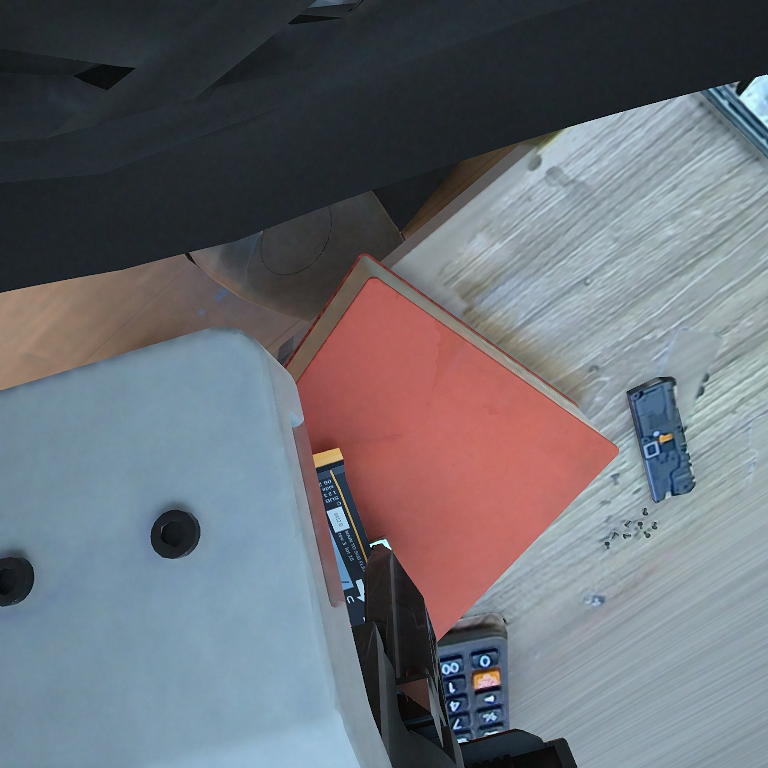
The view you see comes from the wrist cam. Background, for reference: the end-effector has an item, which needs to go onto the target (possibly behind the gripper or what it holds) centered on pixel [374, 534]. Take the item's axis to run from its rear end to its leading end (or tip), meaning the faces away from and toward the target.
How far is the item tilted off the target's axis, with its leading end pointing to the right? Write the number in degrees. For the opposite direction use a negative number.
+1
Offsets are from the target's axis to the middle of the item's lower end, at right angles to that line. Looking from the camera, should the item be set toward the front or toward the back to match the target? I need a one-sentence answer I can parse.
It should be set toward the back.
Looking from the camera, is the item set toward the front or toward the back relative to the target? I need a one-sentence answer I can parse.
It is set toward the front.
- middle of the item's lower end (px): (348, 553)
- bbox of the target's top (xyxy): [130, 273, 626, 708]
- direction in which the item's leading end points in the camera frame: [-0.10, -0.41, 0.90]
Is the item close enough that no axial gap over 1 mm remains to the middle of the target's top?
no
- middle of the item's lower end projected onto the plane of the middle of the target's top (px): (347, 535)
